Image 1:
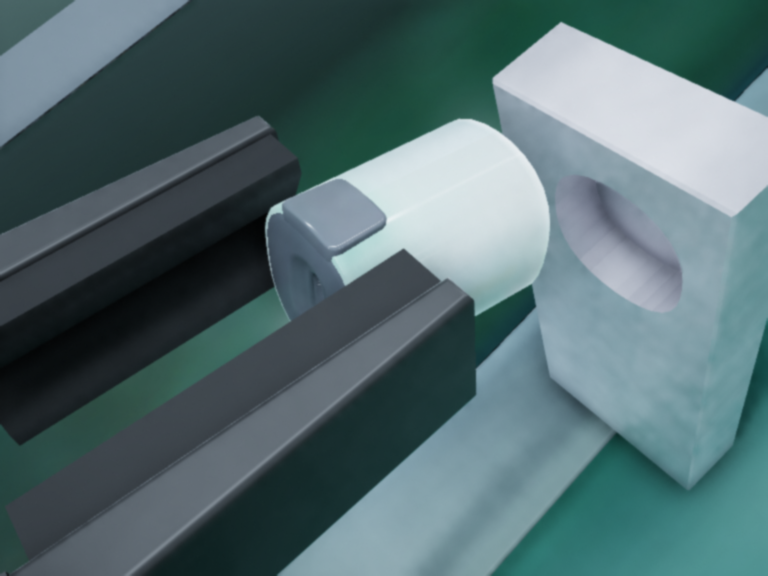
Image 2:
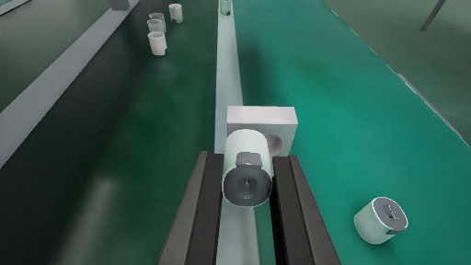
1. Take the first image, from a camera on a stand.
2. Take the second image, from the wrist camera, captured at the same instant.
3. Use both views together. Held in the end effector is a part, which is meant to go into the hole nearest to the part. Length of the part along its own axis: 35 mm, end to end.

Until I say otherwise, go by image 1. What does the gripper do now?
Swing the part's rear end 10 degrees down in the image and 16 degrees away from the camera, pivoting on its leading end. Move the part 19.4 mm down in the image and 6.6 mm away from the camera. Then guide it straight in.
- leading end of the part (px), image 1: [487, 206]
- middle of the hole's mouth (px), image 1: [615, 245]
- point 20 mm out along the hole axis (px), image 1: [534, 319]
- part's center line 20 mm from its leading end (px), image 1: [392, 256]
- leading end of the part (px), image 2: [245, 149]
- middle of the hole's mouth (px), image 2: [262, 147]
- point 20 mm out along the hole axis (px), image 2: [264, 169]
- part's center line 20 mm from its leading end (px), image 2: [246, 168]
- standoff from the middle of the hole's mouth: 15.0 mm
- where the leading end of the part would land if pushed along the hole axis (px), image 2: [245, 132]
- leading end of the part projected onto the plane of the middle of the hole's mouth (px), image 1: [551, 151]
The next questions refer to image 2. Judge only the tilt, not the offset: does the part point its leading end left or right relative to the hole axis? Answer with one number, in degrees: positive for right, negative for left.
-1
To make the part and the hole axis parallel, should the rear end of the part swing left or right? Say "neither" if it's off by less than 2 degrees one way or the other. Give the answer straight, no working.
neither
